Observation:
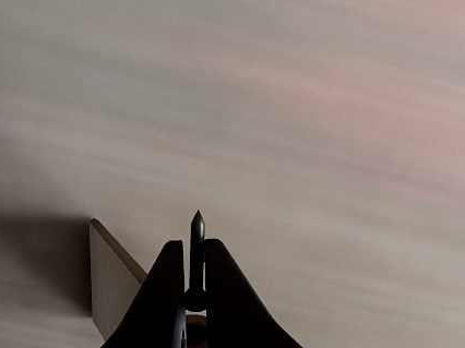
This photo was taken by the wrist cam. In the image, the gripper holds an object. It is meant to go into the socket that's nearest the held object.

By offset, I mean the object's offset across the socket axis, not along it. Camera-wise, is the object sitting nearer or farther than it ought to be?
nearer
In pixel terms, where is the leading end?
(195, 302)
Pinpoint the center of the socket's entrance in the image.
(193, 334)
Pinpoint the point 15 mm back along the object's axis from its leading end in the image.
(197, 233)
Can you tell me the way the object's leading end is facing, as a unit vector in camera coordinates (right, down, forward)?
[-0.03, 0.97, 0.23]
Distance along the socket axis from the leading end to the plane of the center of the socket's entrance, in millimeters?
9 mm
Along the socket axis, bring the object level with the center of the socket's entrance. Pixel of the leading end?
(194, 341)
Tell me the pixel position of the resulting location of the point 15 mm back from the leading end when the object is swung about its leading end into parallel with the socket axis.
(196, 234)
